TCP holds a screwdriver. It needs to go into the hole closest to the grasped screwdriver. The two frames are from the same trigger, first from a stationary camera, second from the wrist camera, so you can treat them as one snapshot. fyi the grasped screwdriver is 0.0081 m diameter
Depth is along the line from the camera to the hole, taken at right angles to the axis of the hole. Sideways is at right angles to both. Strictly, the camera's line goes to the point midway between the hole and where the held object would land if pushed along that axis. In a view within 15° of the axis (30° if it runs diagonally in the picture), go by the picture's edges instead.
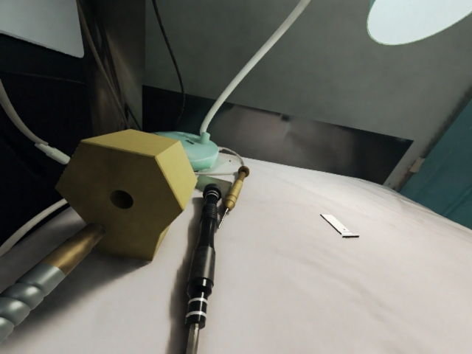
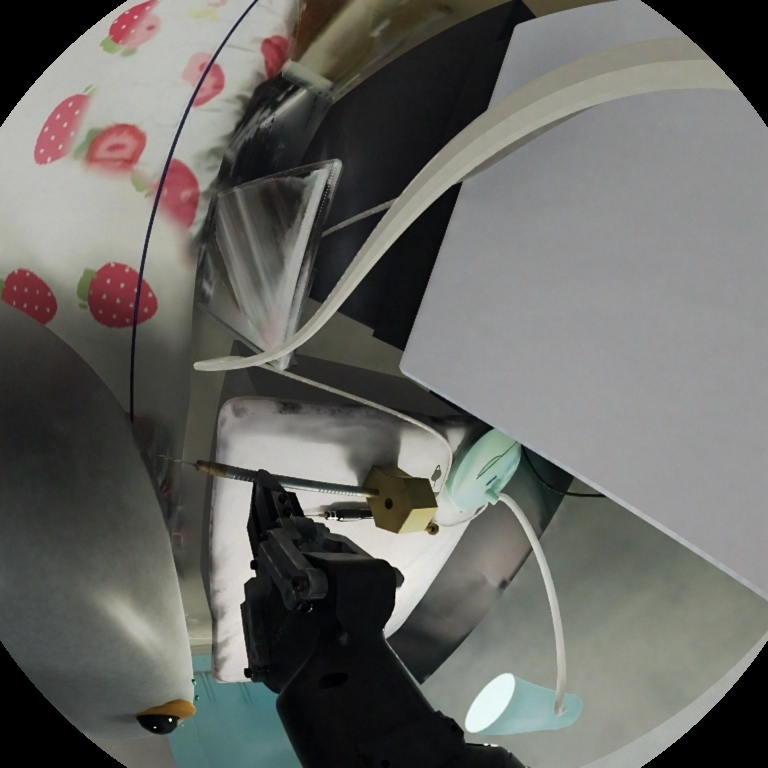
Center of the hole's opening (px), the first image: [121, 199]
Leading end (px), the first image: [98, 227]
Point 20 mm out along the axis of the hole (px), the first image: [80, 234]
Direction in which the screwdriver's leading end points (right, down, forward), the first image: [0.02, -0.45, 0.89]
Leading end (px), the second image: [377, 493]
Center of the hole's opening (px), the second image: [388, 503]
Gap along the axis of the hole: 8 mm
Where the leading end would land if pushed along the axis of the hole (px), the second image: [385, 493]
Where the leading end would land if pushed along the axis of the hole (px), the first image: [113, 214]
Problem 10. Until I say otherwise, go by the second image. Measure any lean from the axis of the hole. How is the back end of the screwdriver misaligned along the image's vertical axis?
Tilted up
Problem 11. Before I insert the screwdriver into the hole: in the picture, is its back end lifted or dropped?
Lifted
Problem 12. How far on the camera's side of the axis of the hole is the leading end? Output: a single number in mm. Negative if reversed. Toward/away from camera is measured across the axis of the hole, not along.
-4
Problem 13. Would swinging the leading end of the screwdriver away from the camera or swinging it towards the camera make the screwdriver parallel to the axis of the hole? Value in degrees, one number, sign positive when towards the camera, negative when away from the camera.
-1
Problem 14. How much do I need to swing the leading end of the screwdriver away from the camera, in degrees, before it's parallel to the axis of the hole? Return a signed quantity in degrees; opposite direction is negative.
+1
